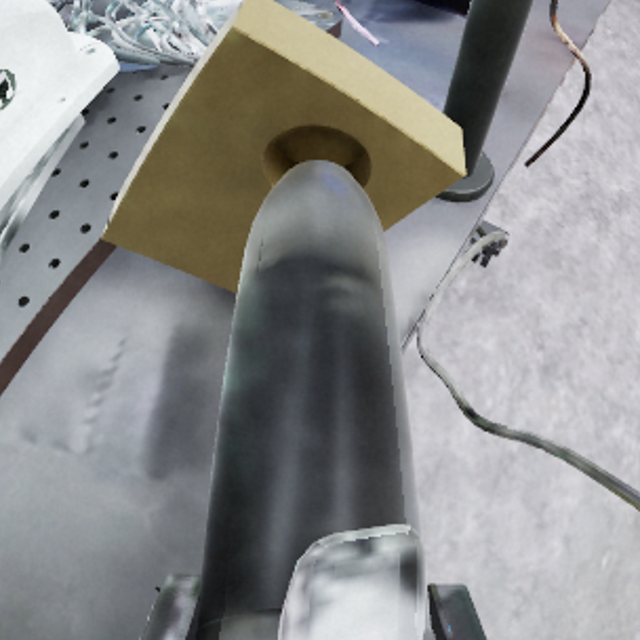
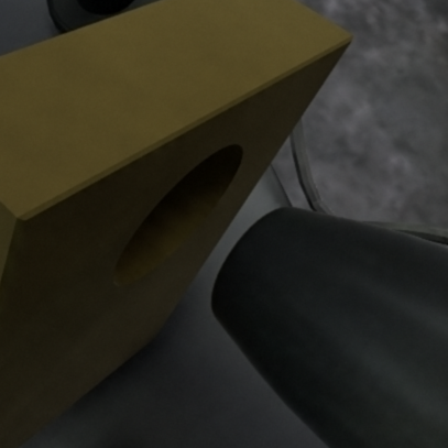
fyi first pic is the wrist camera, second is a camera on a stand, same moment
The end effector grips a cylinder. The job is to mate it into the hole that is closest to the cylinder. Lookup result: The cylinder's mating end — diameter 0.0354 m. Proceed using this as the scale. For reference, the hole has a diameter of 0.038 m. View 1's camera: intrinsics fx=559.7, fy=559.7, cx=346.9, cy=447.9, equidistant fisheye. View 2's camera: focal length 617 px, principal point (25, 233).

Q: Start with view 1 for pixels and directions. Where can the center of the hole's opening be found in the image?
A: (316, 167)
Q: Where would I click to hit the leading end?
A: (317, 191)
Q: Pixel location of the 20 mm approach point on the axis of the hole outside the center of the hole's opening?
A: (310, 207)
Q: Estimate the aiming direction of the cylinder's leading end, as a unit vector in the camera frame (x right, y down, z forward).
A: [-0.03, -0.83, 0.55]
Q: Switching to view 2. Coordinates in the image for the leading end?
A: (249, 260)
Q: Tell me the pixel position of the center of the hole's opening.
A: (178, 218)
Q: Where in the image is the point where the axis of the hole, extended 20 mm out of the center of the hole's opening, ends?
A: (255, 284)
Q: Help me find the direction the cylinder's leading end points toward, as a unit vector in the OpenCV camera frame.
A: [-0.62, -0.50, 0.61]
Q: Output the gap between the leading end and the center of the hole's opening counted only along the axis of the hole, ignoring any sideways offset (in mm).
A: 16.6
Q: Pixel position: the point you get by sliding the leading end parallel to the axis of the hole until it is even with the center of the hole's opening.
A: (184, 205)
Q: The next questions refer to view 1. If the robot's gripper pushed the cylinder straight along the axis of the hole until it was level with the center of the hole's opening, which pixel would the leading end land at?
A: (322, 158)
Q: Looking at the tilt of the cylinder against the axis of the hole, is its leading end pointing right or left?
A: left
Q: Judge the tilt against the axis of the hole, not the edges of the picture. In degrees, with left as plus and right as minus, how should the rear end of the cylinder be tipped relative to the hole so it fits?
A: +3.3°
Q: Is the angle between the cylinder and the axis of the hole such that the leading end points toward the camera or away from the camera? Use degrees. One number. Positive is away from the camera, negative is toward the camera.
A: 14.7
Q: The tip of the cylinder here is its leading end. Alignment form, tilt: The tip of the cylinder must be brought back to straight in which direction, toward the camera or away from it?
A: The tip must be brought back 14.7° toward the camera.
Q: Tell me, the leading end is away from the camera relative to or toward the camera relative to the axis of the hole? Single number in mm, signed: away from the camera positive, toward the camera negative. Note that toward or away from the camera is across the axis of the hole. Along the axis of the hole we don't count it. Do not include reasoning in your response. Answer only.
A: -4.4
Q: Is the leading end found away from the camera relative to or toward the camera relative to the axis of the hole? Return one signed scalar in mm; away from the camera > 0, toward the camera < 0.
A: -4.4
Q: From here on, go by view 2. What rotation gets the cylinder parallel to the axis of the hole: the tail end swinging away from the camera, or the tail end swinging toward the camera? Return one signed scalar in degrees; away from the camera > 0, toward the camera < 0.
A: 13.1
